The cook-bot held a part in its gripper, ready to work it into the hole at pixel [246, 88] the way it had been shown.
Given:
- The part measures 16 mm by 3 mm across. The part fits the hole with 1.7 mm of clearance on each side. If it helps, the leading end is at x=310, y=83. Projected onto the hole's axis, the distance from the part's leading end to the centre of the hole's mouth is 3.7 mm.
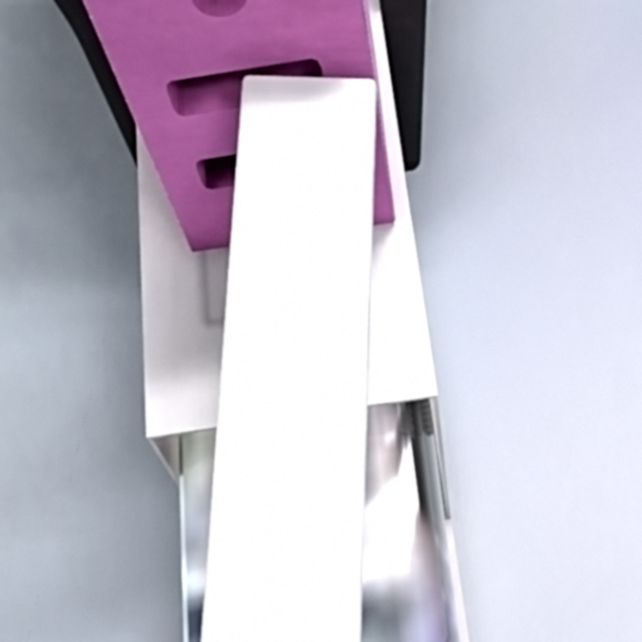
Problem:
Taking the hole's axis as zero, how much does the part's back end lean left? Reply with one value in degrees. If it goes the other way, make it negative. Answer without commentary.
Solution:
6.6
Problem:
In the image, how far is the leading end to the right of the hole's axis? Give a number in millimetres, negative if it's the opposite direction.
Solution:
7.8
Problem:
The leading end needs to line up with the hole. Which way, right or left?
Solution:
Left
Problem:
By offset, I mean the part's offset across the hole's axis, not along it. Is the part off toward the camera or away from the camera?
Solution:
toward the camera
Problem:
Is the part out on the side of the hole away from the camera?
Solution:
No
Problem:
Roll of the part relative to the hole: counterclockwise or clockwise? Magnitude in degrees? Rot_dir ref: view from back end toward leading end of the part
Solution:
7.5° clockwise
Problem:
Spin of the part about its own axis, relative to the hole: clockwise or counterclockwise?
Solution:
Clockwise
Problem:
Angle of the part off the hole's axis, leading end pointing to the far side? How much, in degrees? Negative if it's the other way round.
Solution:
-4.8
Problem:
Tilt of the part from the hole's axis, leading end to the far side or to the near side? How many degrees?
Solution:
4.8° to the near side
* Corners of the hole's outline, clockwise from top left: x=163, y=82, x=319, y=57, x=326, y=94, x=176, y=117
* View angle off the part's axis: 51.7°
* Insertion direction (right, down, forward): [-0.08, -0.91, 0.41]
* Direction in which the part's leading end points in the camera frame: [0.03, -0.94, 0.33]
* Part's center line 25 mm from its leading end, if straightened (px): x=325, y=256
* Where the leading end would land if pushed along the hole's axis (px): x=307, y=60
